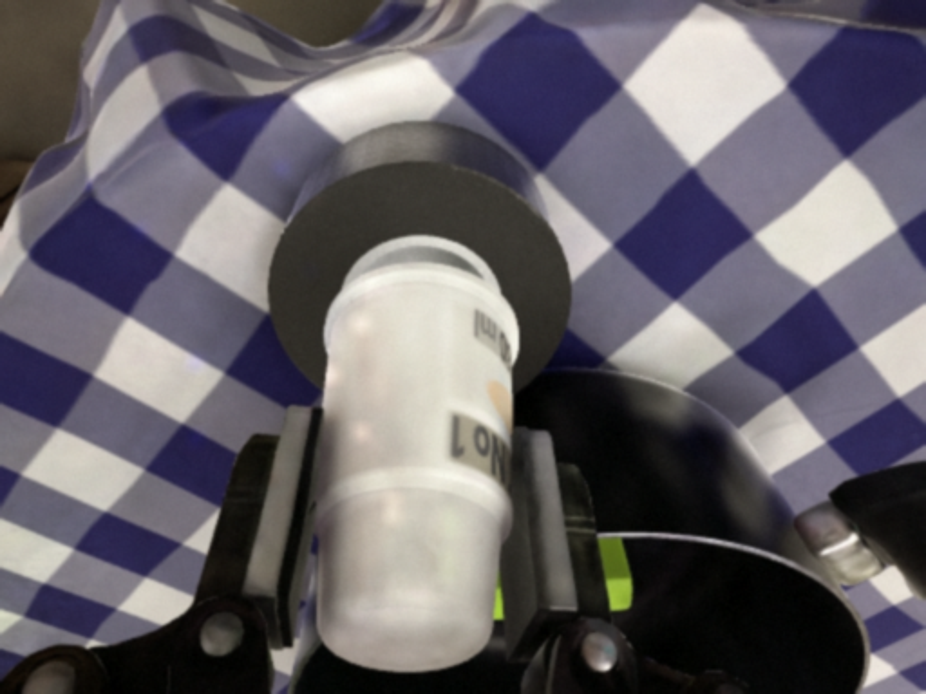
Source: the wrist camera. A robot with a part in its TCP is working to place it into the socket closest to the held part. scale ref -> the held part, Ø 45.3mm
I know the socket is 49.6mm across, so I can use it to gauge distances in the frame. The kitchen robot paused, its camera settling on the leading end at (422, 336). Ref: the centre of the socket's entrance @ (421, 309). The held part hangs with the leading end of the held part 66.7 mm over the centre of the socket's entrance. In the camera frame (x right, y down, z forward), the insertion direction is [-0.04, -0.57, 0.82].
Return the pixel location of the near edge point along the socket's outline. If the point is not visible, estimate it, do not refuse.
(422, 245)

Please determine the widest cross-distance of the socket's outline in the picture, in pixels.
141 px

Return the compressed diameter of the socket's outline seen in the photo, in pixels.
120 px

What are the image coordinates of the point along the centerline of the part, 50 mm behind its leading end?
(411, 528)

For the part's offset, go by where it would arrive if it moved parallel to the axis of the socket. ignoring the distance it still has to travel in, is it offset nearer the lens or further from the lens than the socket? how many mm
nearer the lens, 34 mm

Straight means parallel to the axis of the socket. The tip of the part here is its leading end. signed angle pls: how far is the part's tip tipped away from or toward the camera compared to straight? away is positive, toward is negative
-10.7°

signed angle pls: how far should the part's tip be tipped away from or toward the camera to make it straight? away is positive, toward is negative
+10.7°

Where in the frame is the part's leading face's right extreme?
(517, 339)

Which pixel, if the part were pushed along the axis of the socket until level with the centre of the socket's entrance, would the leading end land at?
(424, 220)
